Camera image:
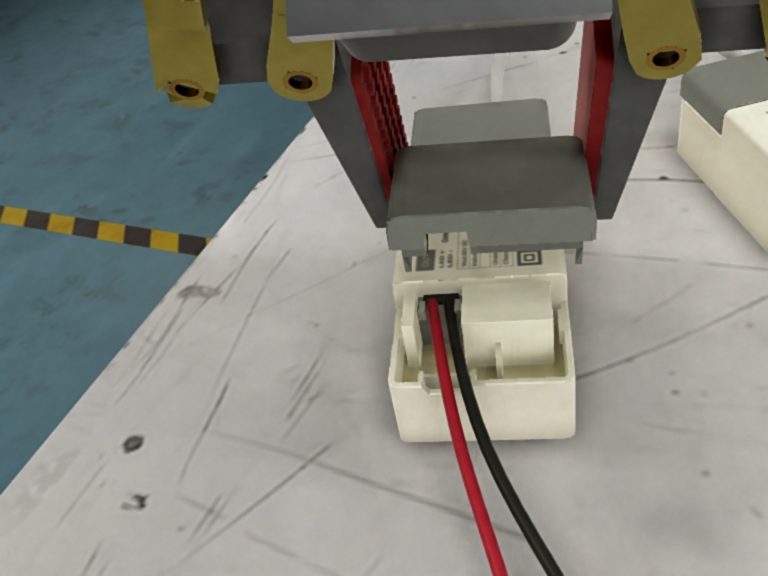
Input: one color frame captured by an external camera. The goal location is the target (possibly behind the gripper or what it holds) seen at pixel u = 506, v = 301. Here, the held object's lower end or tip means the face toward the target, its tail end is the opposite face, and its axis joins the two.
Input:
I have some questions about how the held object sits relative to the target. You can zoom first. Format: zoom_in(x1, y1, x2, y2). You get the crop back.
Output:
zoom_in(350, 110, 610, 370)
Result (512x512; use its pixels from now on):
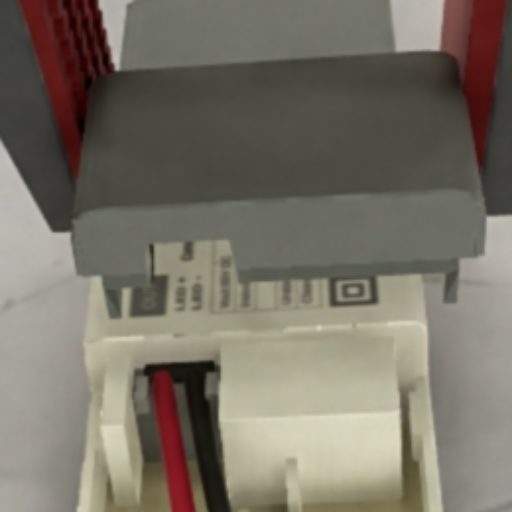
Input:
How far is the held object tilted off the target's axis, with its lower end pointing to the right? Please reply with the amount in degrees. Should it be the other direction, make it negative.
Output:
-1
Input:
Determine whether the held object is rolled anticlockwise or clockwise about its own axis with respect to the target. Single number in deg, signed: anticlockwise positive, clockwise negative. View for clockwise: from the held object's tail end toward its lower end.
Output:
0
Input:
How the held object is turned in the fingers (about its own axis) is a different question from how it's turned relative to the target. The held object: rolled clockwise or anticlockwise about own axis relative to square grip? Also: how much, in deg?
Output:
Anticlockwise, 1 deg
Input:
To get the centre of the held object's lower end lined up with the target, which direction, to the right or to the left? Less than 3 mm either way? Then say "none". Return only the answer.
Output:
none
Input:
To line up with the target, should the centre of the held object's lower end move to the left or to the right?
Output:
Right
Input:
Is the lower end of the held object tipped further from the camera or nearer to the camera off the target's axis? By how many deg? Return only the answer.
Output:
0 deg
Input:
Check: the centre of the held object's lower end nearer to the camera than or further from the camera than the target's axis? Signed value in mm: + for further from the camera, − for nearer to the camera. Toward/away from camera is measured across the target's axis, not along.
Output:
3.3
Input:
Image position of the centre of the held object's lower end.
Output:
(279, 250)
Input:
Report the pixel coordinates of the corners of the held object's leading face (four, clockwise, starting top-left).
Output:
(121, 198), (439, 181), (456, 309), (110, 324)
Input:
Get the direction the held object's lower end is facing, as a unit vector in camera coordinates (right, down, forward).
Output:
[0.13, 0.74, 0.66]
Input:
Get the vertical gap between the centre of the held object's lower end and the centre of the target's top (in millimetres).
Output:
15.9 mm
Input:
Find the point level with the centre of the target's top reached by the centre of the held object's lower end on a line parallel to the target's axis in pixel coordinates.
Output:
(288, 359)
